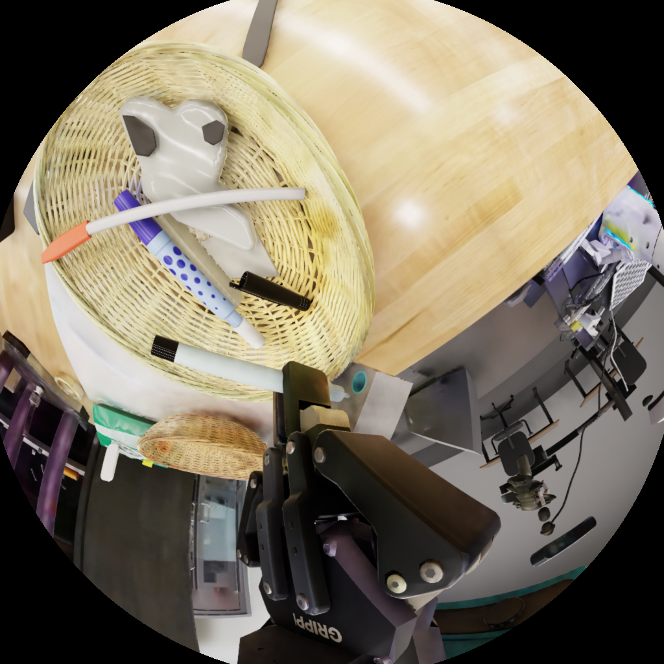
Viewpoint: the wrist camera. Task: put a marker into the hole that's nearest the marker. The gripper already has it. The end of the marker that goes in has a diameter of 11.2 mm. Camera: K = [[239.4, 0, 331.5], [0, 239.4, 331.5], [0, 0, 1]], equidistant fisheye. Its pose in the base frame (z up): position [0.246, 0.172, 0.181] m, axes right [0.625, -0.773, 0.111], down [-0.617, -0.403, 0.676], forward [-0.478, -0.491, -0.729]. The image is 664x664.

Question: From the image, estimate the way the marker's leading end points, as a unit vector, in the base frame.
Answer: [0.03, -0.99, -0.11]
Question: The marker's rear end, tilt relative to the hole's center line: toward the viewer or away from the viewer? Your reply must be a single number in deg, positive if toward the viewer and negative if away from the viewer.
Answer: 7
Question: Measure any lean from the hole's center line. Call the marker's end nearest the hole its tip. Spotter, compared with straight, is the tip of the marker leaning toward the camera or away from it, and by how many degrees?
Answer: Away from the camera, 7°
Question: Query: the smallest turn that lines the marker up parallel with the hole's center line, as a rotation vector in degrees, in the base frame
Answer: [-6, -1, 4]
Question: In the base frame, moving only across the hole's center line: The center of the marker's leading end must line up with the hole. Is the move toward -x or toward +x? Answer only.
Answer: +x
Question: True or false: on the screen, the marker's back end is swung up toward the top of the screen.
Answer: False
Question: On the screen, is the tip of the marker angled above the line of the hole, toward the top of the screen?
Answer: Yes
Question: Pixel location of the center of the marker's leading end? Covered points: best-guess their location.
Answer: [349, 396]
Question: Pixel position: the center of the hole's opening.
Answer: [358, 382]
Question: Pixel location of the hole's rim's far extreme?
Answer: [353, 381]
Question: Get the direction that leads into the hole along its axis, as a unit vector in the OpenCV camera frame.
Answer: [0.83, 0.34, 0.44]
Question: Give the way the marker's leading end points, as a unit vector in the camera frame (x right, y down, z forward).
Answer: [0.78, 0.31, 0.55]
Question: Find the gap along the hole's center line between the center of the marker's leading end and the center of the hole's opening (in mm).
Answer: 4 mm
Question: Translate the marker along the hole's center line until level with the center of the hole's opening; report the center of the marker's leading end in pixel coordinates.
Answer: [355, 397]
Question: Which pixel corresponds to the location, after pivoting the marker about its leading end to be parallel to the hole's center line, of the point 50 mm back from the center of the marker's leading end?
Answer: [270, 374]
